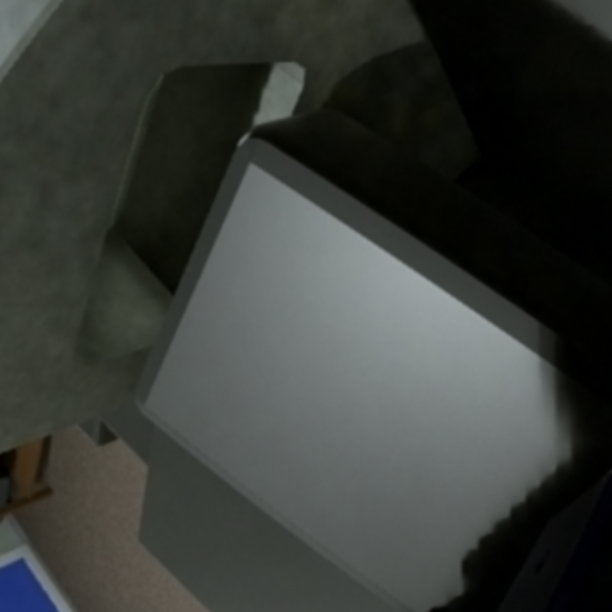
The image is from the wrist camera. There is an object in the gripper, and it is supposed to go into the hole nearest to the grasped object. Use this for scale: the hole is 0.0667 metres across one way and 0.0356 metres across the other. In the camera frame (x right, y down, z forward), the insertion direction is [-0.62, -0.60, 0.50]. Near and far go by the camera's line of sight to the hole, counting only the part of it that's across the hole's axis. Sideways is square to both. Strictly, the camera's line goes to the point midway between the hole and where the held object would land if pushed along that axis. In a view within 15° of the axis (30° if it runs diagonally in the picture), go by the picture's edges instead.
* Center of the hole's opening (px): [183, 225]
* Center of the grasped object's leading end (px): [220, 254]
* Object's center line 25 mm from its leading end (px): [326, 329]
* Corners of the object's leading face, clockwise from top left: [237, 123], [322, 102], [209, 341], [124, 398]
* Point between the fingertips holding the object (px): [570, 485]
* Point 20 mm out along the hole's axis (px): [253, 296]
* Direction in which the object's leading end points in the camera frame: [-0.77, -0.54, 0.33]
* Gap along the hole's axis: 4.4 mm
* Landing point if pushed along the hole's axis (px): [207, 240]

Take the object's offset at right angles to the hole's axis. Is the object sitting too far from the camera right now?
Yes

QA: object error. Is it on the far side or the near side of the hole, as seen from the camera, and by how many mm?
Far side, 9.6 mm

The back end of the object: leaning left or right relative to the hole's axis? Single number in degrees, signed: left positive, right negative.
-9

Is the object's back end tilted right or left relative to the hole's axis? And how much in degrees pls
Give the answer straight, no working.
9° right

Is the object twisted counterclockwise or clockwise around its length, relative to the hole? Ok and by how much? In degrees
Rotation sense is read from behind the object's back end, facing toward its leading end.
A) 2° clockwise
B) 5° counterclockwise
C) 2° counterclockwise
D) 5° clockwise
D

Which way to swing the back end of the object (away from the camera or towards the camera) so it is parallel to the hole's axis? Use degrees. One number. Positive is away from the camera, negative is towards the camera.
-10

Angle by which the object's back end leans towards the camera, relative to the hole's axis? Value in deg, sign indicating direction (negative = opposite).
-10
